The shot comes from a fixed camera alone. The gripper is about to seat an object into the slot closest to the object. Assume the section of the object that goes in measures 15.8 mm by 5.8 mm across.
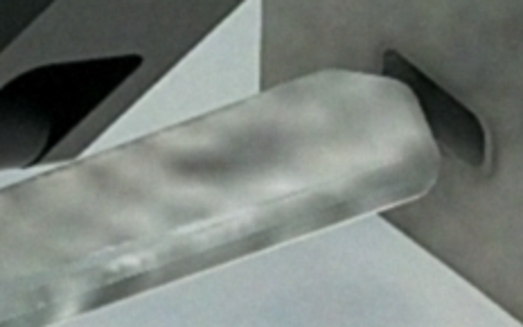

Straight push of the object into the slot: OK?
Not yet. Tilt the object's back end 2.7 deg down in the image and 3.2 deg away from the camera, pivoting on its leading end. Roll it 15.4 deg counterclockwise, as seen from its back end. Then slide it straight in.
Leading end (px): (417, 112)
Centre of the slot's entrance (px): (433, 108)
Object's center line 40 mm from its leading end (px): (88, 234)
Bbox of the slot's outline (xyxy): [382, 50, 485, 166]
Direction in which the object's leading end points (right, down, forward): [0.78, -0.31, 0.54]
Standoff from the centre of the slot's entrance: 2 mm
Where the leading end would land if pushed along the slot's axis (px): (430, 106)
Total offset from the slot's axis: 0 mm
